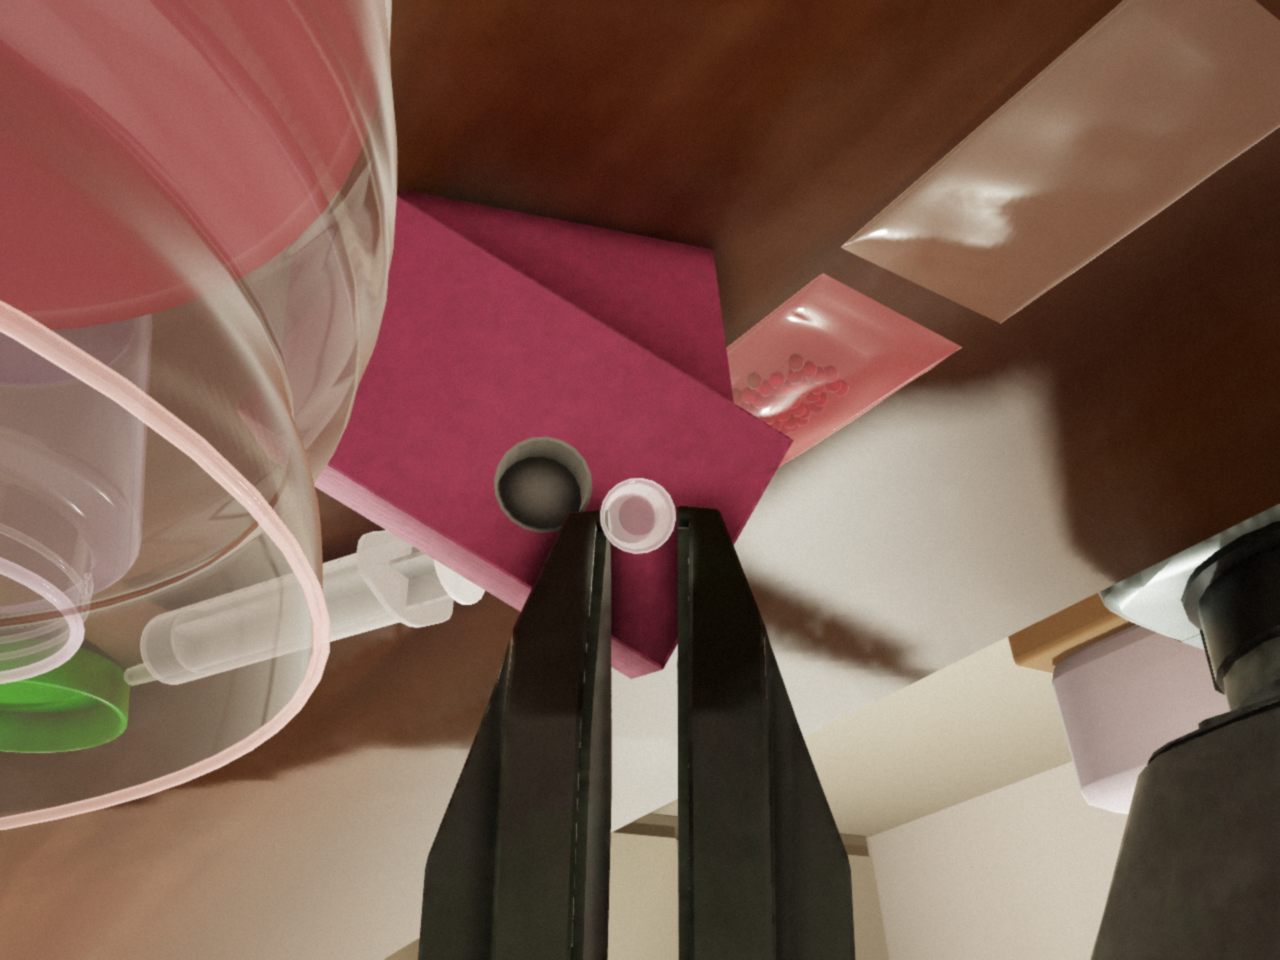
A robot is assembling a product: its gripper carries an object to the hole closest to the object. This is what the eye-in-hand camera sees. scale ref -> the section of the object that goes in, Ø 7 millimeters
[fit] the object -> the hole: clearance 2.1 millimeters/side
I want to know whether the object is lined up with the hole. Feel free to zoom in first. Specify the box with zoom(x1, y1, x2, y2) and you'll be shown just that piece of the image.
zoom(380, 280, 800, 700)
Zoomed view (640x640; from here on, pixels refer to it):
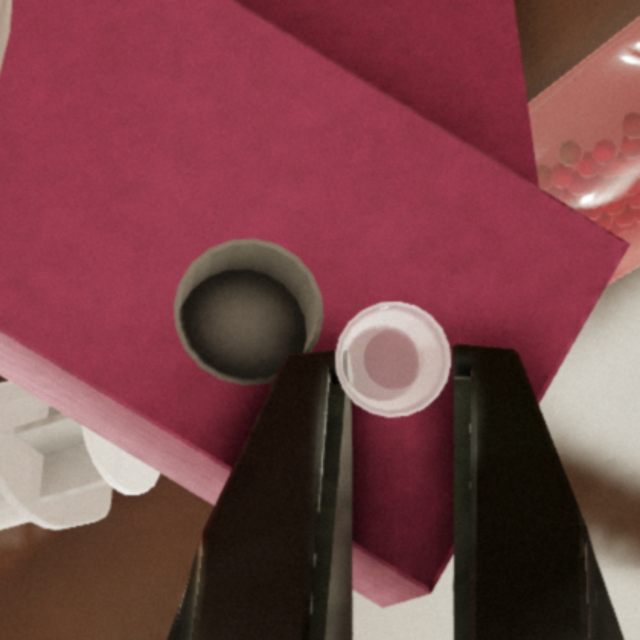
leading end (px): (381, 363)
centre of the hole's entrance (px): (249, 311)
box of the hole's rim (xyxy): [180, 244, 317, 378]
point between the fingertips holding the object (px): (393, 344)
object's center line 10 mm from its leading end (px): (390, 360)
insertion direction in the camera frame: [-0.15, 0.21, 0.97]
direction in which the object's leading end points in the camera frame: [-0.07, 0.06, 1.00]
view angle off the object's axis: 4°
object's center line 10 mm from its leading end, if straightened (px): (401, 339)
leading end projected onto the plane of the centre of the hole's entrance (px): (378, 366)
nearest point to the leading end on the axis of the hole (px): (250, 307)

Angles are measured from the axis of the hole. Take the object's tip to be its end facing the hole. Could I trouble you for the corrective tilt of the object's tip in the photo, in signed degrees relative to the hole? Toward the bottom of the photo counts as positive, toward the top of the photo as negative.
+9°

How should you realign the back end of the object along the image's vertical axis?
Tilt it up

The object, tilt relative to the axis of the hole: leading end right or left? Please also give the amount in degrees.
5° right

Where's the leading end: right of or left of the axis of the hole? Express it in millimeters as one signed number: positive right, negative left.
11

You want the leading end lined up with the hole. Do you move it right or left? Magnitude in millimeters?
11 mm left

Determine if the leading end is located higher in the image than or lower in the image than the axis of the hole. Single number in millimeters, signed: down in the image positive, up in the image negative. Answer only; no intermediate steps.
4

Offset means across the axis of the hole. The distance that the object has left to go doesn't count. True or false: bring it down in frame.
False
